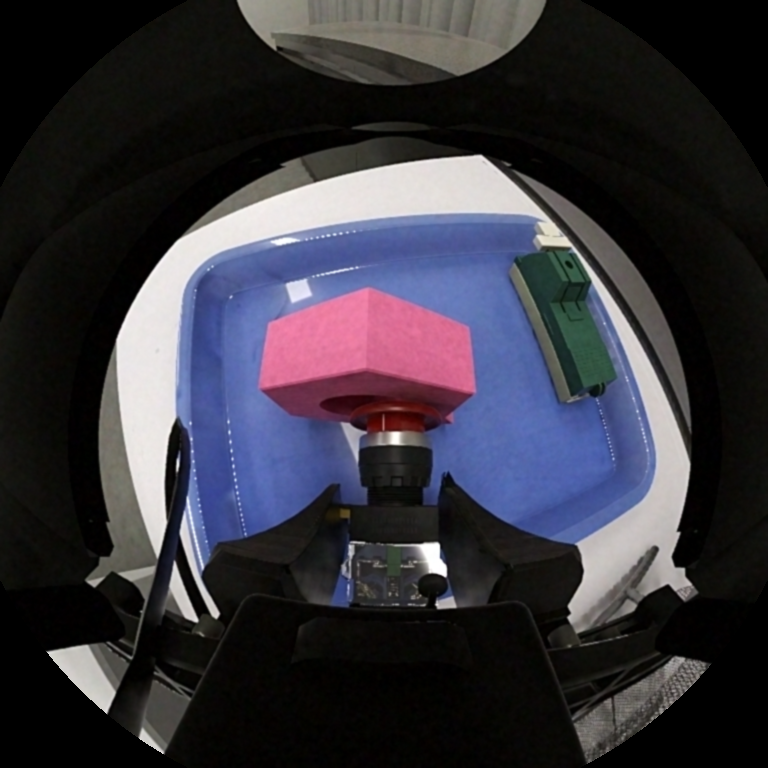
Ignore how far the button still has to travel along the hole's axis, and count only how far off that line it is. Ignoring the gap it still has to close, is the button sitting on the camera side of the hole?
Yes
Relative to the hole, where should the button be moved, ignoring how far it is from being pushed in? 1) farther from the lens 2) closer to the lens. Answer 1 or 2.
1
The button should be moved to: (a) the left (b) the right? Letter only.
a
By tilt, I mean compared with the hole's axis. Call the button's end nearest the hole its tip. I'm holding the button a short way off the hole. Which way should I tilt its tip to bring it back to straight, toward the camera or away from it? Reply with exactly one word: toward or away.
toward
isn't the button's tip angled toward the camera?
no
